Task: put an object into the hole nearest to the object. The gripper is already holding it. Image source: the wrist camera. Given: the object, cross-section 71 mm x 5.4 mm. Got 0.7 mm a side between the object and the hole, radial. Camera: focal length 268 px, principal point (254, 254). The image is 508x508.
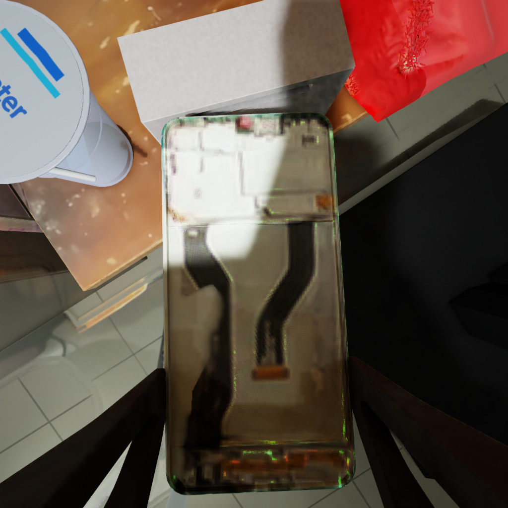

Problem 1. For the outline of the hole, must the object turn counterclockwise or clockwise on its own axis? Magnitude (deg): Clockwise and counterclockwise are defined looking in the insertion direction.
clockwise, 1 deg
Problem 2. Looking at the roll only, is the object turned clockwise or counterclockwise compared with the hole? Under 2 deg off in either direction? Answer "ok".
ok
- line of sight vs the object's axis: 58 deg
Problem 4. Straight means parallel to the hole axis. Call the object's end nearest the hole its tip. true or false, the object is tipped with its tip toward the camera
false
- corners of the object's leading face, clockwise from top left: (168, 116), (323, 110), (320, 117), (172, 123)
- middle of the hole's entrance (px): (242, 105)
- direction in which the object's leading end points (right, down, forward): [-0.04, -1.00, 0.08]
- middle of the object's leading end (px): (246, 116)
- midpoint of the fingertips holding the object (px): (256, 374)
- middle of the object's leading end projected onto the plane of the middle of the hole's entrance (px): (236, 79)
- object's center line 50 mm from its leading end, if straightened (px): (277, 231)
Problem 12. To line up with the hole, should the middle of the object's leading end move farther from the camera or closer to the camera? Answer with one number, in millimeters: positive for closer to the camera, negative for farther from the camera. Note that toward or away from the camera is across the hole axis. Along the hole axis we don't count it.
-22.1
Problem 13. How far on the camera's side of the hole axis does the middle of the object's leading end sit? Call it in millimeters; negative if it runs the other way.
22.1
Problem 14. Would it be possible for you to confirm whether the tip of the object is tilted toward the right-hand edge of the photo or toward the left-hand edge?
It is tilted toward the right-hand edge.
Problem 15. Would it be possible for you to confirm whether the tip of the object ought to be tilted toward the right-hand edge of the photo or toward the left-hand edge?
It ought to be tilted toward the left-hand edge.
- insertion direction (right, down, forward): [-0.26, -0.96, -0.05]
